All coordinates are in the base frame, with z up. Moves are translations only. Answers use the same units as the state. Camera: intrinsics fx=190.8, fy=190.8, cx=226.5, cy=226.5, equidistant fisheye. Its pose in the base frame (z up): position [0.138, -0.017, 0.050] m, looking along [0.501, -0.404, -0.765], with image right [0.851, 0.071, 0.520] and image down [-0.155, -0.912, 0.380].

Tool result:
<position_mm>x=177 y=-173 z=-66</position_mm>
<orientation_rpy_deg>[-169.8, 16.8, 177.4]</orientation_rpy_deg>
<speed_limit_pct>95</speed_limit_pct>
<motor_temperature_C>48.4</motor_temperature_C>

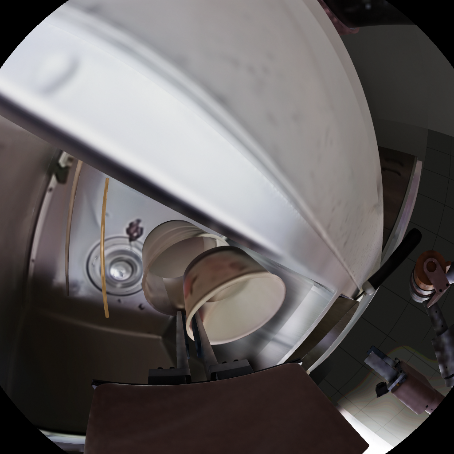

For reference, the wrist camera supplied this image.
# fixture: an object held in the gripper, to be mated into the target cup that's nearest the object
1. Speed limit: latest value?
95%
